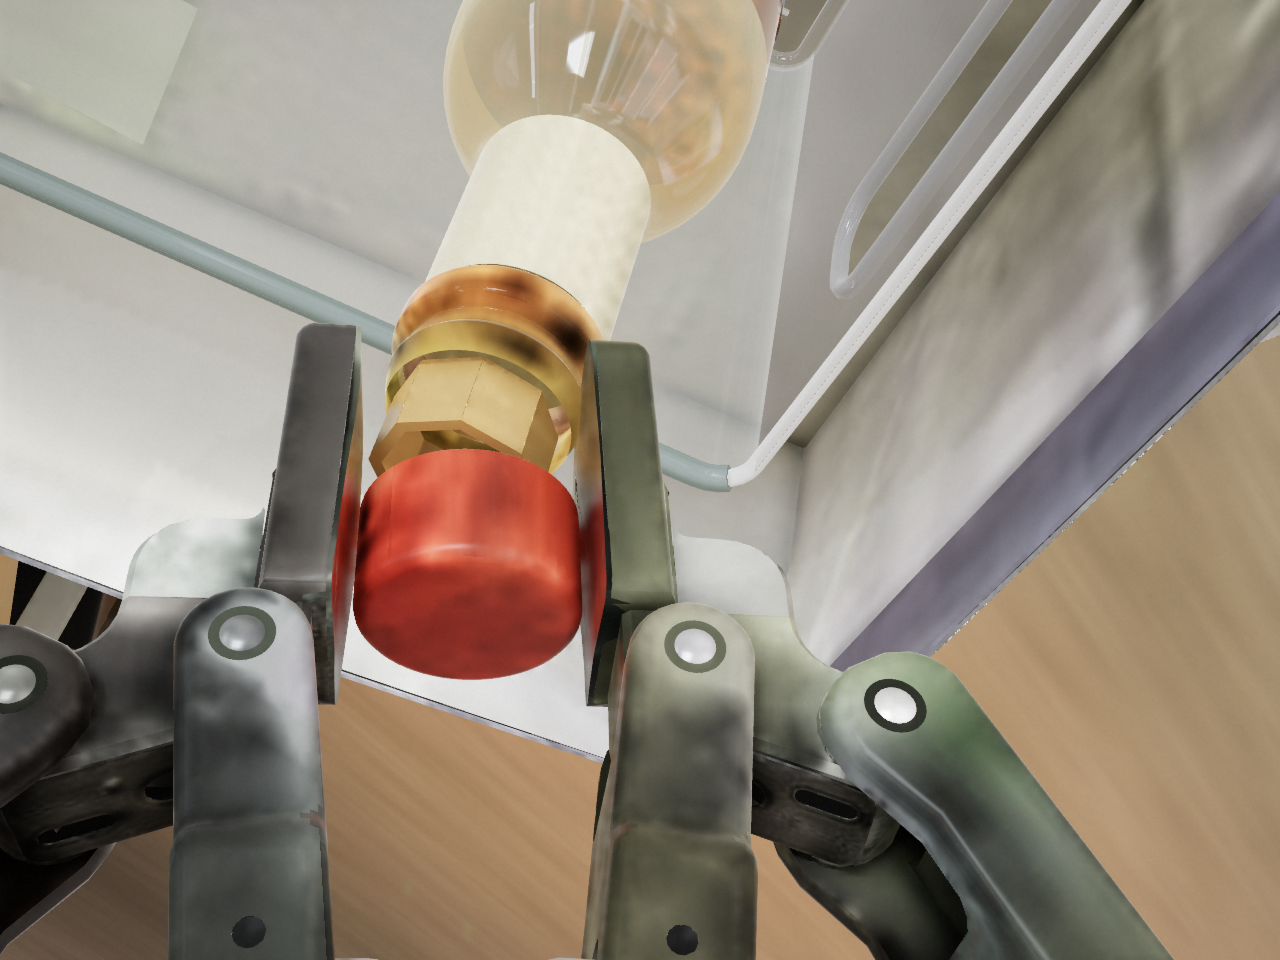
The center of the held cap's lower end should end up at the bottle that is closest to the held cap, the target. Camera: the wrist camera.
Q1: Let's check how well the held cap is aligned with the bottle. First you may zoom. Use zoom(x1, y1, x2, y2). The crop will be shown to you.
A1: zoom(280, 360, 630, 710)
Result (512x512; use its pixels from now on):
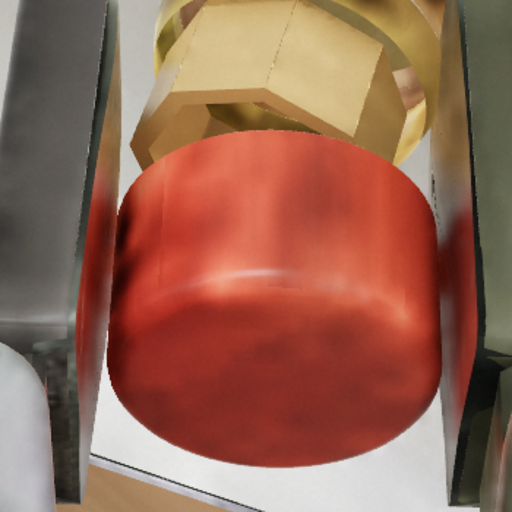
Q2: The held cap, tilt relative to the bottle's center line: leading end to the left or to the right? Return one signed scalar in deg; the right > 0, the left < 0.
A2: -13
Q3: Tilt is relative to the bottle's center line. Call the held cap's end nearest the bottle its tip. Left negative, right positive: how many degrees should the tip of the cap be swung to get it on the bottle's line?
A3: 13°
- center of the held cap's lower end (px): (278, 233)
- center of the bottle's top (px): (255, 175)
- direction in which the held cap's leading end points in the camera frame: [-0.04, -0.77, 0.63]
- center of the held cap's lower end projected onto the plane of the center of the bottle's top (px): (290, 197)
